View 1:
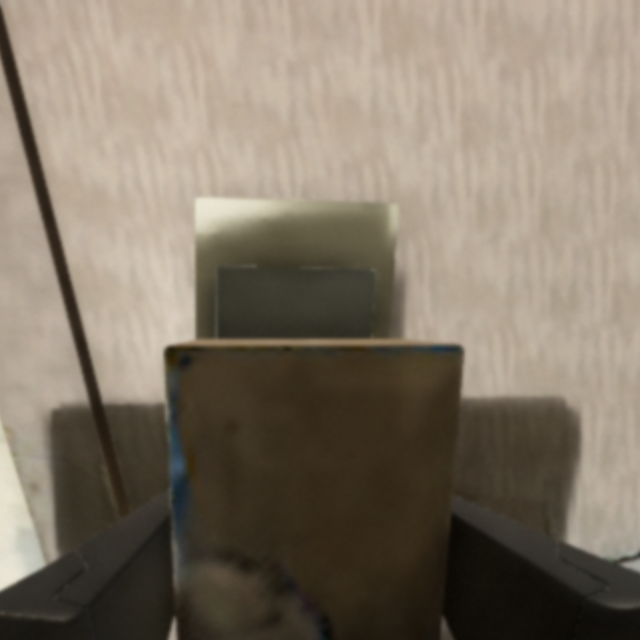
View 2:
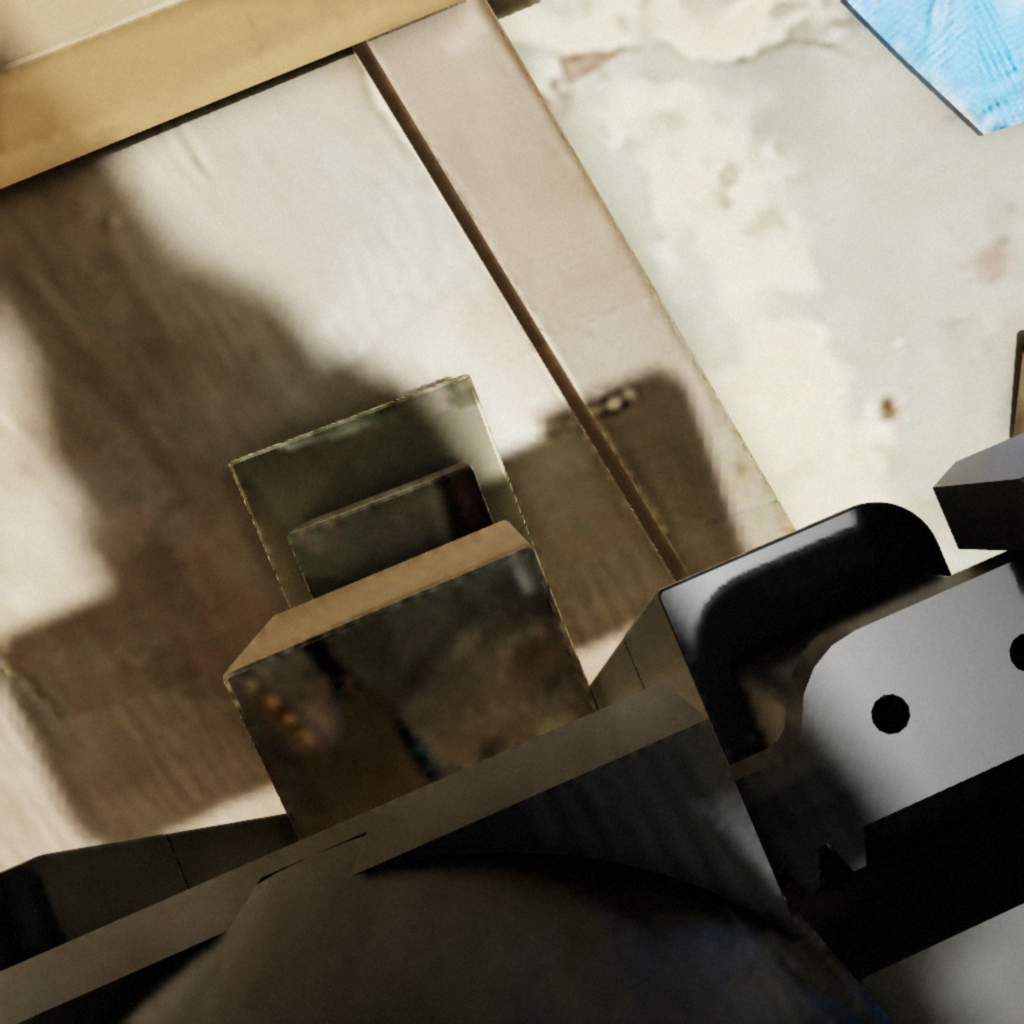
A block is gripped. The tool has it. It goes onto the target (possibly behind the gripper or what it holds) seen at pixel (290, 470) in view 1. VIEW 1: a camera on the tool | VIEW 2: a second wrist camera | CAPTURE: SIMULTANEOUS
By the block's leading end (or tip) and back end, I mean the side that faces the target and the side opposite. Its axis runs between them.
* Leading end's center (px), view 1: x=296, y=493
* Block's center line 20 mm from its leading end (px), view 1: x=302, y=524
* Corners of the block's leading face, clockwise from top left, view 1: x=192, y=339, x=402, y=338, x=386, y=627, x=202, y=629
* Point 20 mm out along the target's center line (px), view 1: x=294, y=493
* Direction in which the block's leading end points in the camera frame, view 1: [-0.02, -0.21, 0.98]
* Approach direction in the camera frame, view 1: [-0.01, -0.20, 0.98]
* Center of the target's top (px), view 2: x=471, y=728
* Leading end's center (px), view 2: x=465, y=739
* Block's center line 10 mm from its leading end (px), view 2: x=467, y=760
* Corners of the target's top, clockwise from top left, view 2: x=282, y=533, x=472, y=461, x=639, y=902, x=469, y=975
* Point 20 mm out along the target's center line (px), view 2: x=477, y=768
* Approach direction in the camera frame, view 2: [-0.12, -0.11, 0.99]
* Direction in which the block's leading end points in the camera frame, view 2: [-0.11, -0.10, 0.99]
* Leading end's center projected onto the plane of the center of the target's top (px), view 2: x=462, y=719
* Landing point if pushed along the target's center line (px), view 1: x=293, y=480

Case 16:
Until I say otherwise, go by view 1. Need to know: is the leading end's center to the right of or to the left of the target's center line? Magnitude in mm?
0.4 mm right

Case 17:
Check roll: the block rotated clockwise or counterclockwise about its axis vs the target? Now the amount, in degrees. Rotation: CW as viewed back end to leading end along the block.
1.4° counterclockwise

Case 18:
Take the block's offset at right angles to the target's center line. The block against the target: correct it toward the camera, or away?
toward the camera

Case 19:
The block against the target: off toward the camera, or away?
away

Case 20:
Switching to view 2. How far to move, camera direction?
2.5 mm away from the camera.

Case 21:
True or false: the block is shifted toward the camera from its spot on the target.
True

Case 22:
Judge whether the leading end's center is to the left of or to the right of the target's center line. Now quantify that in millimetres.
1.7 mm left

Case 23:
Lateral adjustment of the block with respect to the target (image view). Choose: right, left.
Right
